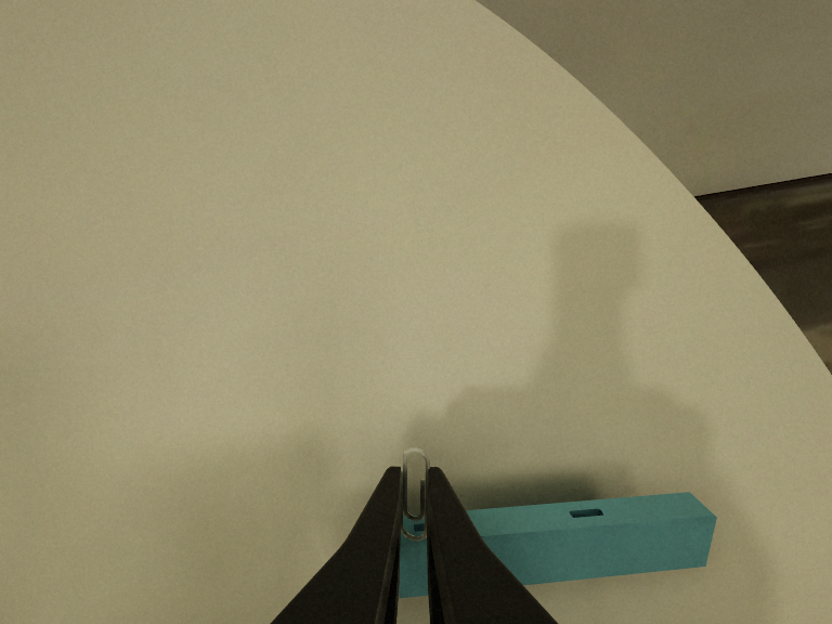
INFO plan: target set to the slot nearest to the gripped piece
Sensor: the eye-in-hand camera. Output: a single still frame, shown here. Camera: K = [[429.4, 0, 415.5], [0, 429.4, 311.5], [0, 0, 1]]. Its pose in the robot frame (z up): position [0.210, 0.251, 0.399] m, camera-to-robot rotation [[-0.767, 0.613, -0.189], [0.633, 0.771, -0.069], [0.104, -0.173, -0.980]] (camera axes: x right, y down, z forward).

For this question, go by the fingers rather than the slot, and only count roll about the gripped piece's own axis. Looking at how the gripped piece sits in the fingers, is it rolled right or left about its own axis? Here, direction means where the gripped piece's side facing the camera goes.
Left
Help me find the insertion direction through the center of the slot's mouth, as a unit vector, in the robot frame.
[0.54, 0.72, -0.43]
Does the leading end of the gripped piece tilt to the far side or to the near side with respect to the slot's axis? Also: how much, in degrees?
5° to the far side
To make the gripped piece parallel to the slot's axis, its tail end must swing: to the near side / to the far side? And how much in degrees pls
5° to the far side
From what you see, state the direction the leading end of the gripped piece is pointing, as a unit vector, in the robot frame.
[0.51, 0.69, -0.51]
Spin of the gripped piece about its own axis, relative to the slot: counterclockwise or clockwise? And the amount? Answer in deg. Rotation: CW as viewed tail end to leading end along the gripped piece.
24° clockwise
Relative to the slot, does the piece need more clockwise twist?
No.
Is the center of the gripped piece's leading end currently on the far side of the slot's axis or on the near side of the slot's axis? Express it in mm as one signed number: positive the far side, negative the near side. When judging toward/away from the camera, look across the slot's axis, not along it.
-6
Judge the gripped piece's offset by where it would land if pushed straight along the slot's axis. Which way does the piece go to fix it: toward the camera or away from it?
Away from the camera, 6 mm.
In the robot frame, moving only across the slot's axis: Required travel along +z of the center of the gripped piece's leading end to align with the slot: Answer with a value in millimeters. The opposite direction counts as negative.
-5
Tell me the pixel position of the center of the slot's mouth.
(430, 526)
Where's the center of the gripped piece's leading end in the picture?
(413, 540)
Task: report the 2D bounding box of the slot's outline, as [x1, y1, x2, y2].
[413, 521, 448, 531]
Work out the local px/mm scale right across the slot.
3.6
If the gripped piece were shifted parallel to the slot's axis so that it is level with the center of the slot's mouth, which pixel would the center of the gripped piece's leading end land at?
(413, 543)
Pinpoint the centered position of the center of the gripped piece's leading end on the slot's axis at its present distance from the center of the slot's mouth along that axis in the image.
(430, 522)
